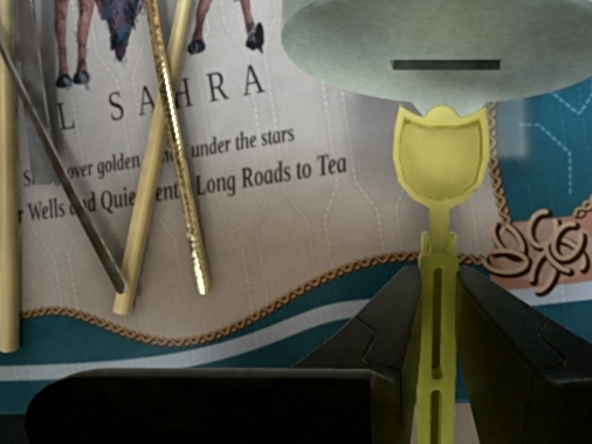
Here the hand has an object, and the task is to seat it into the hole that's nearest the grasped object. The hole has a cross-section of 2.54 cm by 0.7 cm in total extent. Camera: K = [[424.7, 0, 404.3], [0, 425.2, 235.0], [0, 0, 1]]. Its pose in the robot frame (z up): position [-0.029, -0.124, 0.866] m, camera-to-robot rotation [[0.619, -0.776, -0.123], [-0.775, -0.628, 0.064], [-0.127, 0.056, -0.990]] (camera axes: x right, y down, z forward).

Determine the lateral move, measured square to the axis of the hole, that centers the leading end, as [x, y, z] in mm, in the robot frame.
[0.3, -0.5, 1.5]

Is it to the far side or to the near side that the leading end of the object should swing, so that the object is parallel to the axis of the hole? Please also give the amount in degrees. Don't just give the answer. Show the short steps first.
If it were straight, the object would be seen about 77° from end-on
It's seen about 81° from end-on
Its tail end leans 81 - 77 = 4° to the far side, so its leading end points to the near side
=> far side, 4°

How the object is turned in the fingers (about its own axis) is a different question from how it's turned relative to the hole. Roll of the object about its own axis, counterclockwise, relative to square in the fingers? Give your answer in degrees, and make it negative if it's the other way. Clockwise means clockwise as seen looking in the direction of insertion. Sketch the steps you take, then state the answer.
Across its leading end, its midline runs from x=397, y=105 to x=484, y=107
Square in the fingers, that would run from x=397, y=105 to x=484, y=106
So it's rolled about 1° clockwise
=> -1

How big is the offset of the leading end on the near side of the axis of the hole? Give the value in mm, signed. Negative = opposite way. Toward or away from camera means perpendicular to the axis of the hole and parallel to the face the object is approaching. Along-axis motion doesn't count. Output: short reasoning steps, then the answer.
Leading end at x=441, y=106, hole at x=445, y=65
Gap along the axis ≈ 9.0 mm
Pushed straight in, it lands at x=443, y=67
Its miss has a component of 2.2 px to the far side
Scale that way ≈ 1.45 px/mm
Offset = 2.2 / 1.45 = 1.5 mm
=> -1.5

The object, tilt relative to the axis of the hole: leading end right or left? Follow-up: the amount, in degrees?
left, 1°

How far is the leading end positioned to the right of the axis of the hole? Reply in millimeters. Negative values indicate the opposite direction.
-0.5

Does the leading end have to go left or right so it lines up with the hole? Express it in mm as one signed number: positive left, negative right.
-0.5

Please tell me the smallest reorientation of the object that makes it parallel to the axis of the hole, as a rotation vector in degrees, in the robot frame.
[-2, 3, -1]

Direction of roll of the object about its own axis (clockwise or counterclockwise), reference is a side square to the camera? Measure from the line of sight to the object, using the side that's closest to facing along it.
clockwise

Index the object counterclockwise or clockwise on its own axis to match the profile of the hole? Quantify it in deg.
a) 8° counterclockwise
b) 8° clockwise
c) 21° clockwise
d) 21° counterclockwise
a
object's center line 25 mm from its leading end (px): x=439, y=212
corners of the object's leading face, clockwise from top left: x=397, y=103, x=486, y=105, x=482, y=108, x=397, y=107
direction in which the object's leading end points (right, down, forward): [0.01, -0.99, -0.13]
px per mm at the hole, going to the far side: 1.5
